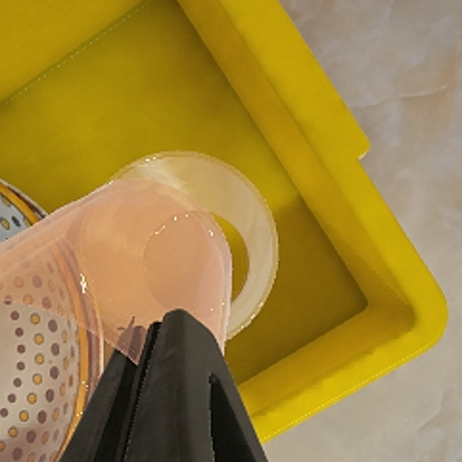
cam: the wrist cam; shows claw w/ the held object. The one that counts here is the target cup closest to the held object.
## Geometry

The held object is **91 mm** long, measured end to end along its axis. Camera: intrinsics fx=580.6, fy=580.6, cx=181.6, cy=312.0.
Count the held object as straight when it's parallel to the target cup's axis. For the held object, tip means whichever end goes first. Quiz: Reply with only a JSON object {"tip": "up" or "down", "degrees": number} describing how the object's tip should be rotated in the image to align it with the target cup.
{"tip": "down", "degrees": 32}
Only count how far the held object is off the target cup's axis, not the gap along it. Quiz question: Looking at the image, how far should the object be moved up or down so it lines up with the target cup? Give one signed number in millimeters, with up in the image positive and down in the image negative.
+4.8 mm
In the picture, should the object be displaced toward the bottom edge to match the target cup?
No
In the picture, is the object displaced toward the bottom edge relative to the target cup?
Yes
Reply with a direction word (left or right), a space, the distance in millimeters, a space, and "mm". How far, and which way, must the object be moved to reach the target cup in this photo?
right 5.7 mm
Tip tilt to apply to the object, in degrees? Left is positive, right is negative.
+9°
